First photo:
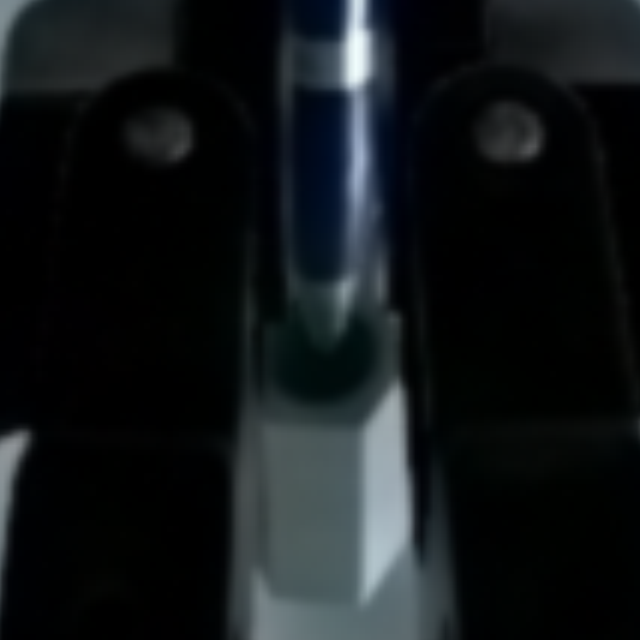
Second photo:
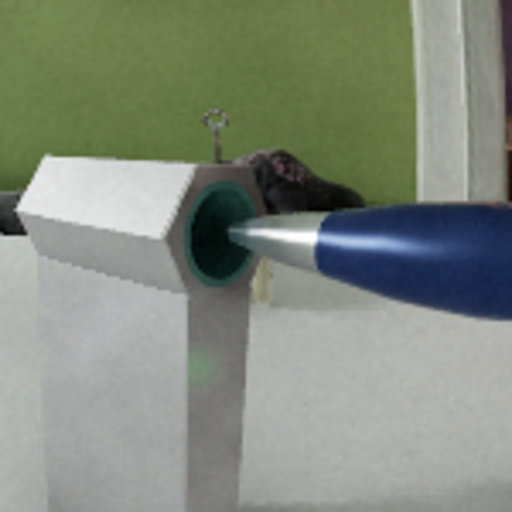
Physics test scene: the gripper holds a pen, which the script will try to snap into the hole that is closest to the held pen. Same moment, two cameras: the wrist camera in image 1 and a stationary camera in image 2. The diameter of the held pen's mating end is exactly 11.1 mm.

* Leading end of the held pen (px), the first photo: (325, 341)
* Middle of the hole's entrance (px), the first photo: (319, 351)
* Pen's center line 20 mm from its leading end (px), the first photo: (325, 221)
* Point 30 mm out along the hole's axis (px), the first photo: (316, 167)
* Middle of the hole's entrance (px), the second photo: (223, 234)
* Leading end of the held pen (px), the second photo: (234, 232)
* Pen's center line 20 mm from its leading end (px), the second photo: (373, 249)
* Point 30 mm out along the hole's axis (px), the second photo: (439, 259)
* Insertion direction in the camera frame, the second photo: [-0.73, 0.03, 0.68]
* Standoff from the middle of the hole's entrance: 2.6 mm
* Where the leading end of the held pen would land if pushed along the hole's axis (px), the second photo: (219, 230)
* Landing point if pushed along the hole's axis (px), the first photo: (326, 355)
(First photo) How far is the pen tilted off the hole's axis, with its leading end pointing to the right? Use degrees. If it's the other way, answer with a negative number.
0
